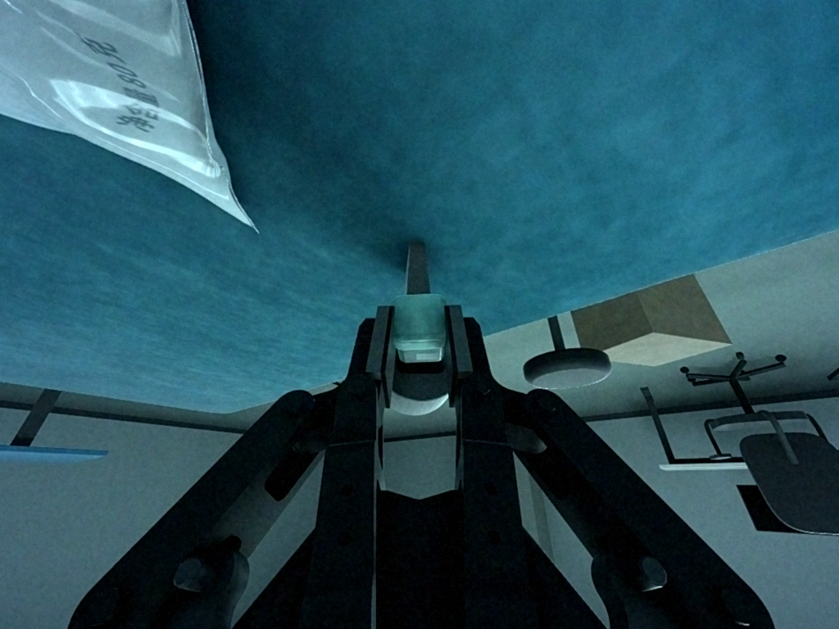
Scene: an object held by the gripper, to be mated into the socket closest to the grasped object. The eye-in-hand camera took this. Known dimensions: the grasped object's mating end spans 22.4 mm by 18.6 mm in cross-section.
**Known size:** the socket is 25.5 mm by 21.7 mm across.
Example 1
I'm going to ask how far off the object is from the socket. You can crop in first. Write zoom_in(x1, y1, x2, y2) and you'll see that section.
zoom_in(360, 310, 470, 420)
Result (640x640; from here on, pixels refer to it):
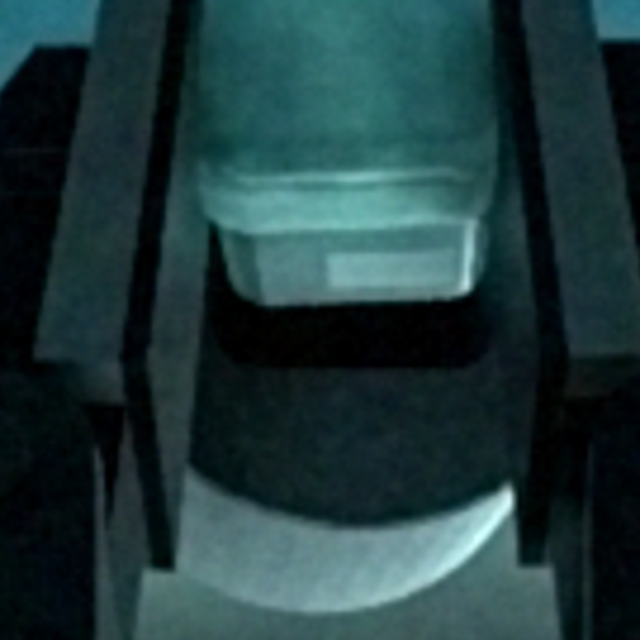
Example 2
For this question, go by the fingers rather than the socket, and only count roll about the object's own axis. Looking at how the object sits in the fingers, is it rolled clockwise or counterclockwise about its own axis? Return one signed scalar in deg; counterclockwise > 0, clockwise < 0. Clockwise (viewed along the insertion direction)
1.7
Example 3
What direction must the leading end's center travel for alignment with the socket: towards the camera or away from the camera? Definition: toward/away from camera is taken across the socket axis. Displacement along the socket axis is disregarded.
Towards
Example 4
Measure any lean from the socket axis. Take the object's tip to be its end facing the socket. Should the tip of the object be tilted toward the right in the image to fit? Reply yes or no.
no
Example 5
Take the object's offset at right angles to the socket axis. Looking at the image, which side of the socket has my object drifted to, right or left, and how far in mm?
Left, 1.1 mm
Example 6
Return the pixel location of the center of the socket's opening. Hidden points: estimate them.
(353, 251)
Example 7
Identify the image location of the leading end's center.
(354, 207)
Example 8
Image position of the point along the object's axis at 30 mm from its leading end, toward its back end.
(343, 43)
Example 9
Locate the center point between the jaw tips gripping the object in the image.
(345, 123)
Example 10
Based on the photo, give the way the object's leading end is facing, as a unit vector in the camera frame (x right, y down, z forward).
[0.03, 0.50, 0.87]
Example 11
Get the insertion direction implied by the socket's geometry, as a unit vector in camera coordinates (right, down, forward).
[-0.12, 0.49, 0.87]
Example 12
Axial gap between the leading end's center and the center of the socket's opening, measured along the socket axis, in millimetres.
4.4 mm
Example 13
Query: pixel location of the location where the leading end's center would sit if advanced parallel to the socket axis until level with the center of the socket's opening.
(348, 226)
